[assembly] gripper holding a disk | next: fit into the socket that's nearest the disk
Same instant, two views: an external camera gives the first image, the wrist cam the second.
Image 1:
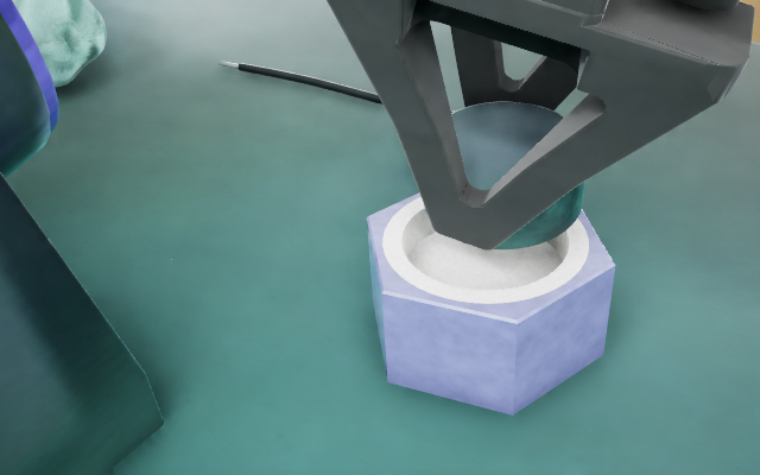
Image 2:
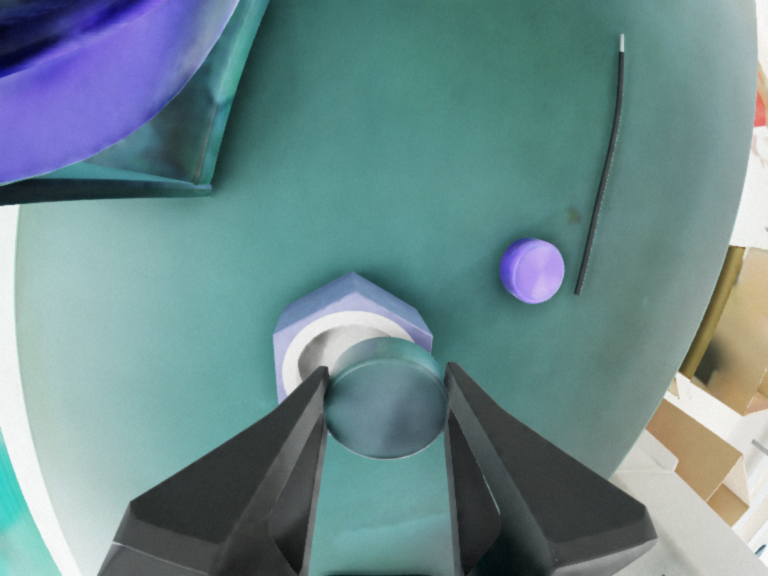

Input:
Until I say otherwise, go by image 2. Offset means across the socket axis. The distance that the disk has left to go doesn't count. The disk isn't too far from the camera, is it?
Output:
Yes, it is.
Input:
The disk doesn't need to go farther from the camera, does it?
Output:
No, it doesn't.
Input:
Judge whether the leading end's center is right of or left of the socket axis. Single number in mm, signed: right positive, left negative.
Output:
10
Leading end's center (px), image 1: (502, 196)
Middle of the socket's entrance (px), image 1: (484, 238)
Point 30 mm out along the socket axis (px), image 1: (486, 125)
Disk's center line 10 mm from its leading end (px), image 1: (502, 163)
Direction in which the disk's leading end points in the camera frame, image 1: [0.09, 0.74, 0.67]
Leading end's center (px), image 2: (385, 388)
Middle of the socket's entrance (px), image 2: (353, 377)
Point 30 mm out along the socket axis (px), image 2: (358, 432)
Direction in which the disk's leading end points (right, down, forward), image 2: [0.00, -0.28, 0.96]
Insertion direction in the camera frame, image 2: [-0.12, -0.28, 0.95]
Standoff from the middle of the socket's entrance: 6 mm
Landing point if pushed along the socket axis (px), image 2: (383, 380)
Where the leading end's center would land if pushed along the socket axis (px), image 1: (501, 215)
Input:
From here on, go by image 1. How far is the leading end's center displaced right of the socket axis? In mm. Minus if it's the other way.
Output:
4
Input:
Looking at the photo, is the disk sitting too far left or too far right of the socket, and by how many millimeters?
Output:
Too far right, 4 mm
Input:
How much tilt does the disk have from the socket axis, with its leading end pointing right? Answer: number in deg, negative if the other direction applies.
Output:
1
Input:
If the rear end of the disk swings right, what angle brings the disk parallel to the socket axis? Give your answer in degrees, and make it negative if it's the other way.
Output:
1
